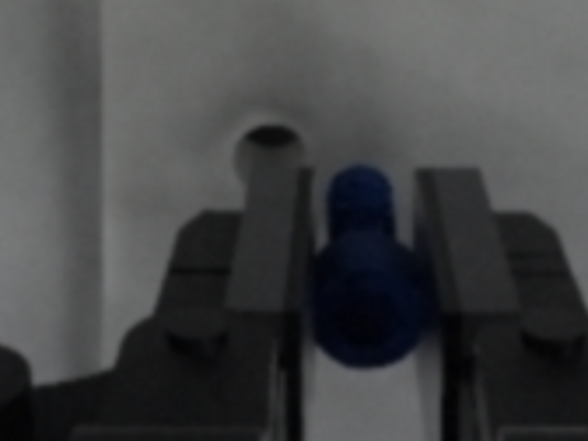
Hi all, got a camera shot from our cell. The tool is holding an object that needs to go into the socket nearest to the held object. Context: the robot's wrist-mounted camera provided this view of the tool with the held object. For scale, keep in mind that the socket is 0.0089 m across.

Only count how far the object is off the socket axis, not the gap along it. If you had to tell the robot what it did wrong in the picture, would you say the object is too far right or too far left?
I'd say it's too far right.

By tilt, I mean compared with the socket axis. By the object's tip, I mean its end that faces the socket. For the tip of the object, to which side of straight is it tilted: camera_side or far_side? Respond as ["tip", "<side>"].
["tip", "camera_side"]

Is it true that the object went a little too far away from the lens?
Yes

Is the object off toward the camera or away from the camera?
away from the camera
